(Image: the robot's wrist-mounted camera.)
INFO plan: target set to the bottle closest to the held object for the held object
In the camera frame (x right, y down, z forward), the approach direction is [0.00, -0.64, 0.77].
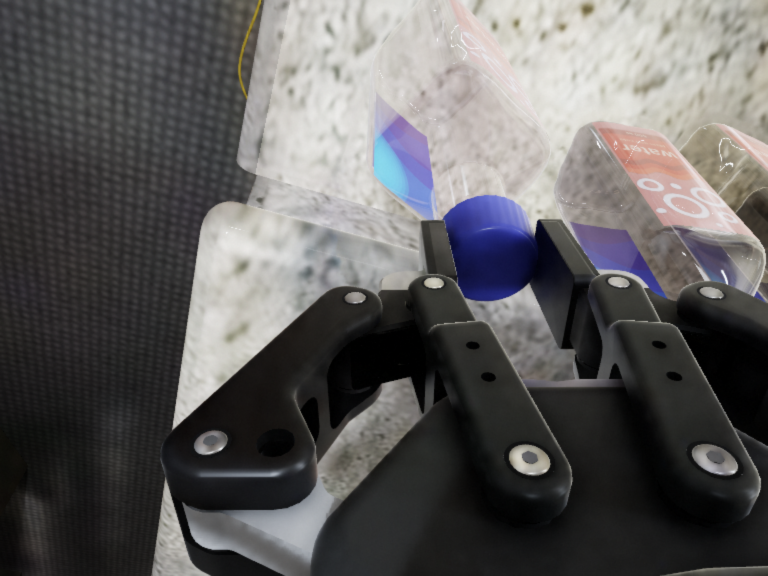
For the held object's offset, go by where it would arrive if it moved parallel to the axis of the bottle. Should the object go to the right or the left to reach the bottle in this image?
The left

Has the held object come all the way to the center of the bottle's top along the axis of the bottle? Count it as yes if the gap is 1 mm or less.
No

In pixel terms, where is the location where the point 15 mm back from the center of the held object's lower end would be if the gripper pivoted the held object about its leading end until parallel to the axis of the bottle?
x=490, y=263

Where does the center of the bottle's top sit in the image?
x=473, y=227

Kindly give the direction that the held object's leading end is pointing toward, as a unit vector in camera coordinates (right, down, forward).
[0.00, -0.64, 0.77]

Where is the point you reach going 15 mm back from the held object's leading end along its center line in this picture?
x=490, y=263

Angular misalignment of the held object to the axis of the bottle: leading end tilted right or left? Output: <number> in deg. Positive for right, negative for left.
0

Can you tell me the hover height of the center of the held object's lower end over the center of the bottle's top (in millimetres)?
2.8 mm

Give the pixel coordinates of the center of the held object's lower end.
x=483, y=236

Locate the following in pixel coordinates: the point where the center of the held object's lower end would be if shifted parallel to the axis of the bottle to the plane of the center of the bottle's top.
x=482, y=231

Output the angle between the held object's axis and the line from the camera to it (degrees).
36°

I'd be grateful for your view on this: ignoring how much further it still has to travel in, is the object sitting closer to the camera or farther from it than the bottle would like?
farther

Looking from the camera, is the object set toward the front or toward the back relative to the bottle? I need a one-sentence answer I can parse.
It is set toward the back.
